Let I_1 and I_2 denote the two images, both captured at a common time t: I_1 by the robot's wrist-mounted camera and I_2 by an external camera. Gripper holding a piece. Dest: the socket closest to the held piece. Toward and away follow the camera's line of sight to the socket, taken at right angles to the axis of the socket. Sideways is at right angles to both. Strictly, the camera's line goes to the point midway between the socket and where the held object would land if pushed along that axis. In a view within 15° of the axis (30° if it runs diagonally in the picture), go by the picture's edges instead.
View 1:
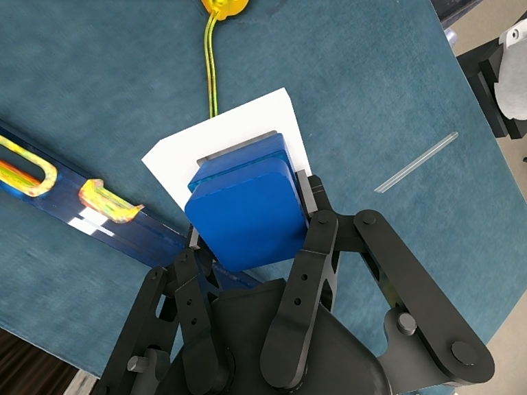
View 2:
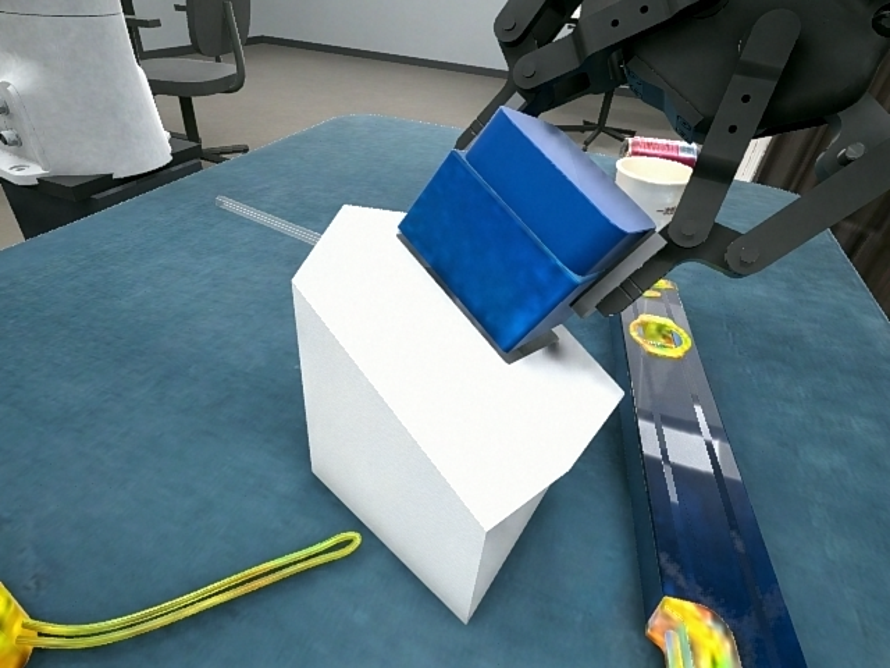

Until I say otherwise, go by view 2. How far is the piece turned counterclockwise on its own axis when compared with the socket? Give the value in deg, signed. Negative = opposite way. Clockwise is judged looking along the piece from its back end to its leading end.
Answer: 1
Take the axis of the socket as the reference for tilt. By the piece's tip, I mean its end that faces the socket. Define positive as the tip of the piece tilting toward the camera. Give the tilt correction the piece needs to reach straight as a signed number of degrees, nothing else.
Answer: 6
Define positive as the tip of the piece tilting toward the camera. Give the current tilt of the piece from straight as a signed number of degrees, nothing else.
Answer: -6
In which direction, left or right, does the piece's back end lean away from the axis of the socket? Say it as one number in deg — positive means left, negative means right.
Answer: 1
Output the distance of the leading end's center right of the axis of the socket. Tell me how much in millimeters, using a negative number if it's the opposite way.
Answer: -2.9
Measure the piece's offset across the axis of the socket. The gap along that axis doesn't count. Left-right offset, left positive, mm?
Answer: 2.9 mm
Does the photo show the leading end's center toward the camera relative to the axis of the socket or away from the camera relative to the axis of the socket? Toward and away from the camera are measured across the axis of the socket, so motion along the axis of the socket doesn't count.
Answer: away
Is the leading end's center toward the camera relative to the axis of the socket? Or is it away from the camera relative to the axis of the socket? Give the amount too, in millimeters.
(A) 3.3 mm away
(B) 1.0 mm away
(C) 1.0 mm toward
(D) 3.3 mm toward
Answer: A
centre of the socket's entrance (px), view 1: (251, 180)
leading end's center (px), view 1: (257, 184)
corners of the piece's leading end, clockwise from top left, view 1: (201, 162), (281, 131), (307, 203), (238, 224)
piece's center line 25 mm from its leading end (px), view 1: (254, 201)
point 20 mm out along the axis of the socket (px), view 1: (250, 195)
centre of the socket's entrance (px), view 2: (485, 291)
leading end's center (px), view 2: (488, 277)
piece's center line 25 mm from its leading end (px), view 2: (529, 232)
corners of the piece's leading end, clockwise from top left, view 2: (395, 225), (476, 221), (566, 320), (505, 354)
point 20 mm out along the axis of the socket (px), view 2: (519, 255)
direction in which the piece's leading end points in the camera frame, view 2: [-0.57, 0.63, 0.53]
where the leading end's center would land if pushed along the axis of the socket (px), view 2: (482, 284)
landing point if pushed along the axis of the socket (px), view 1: (257, 181)
